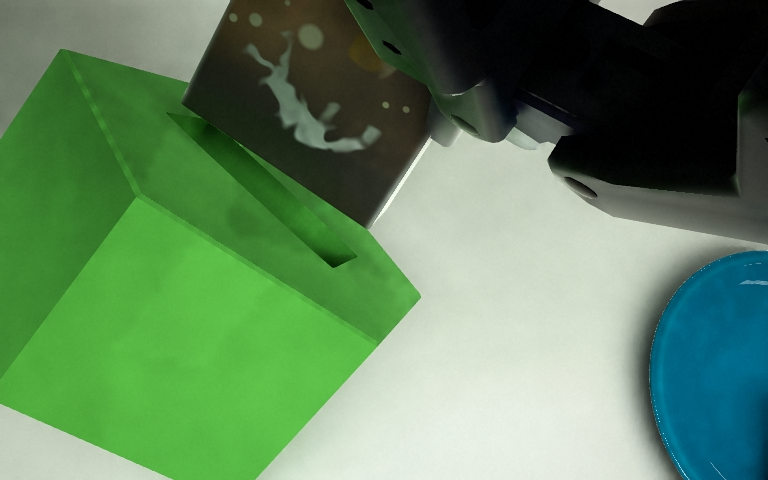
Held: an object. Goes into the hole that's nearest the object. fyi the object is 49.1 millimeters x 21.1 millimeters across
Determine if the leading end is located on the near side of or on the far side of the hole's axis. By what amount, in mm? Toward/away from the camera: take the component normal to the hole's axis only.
0.1 mm to the near side
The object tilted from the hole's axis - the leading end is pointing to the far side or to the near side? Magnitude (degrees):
4 deg to the far side
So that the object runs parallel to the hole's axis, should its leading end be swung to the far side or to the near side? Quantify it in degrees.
4 deg to the near side
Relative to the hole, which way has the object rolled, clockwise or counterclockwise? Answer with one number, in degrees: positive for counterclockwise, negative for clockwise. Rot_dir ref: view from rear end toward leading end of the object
7
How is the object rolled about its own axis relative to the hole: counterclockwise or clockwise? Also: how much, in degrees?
7 deg counterclockwise
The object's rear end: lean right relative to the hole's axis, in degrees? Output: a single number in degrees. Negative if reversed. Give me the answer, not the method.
-8
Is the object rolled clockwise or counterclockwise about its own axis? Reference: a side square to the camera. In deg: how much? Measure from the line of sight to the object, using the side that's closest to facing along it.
12 deg clockwise
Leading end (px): (288, 160)
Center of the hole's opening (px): (266, 187)
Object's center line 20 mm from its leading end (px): (332, 85)
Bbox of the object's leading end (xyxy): [177, 99, 385, 231]
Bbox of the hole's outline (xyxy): [162, 111, 359, 269]
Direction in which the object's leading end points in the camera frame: [-0.53, 0.79, 0.31]
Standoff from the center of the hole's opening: 8.2 mm
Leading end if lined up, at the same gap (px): (288, 161)
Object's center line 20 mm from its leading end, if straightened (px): (343, 92)
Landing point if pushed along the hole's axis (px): (266, 187)
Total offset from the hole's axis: 0.1 mm
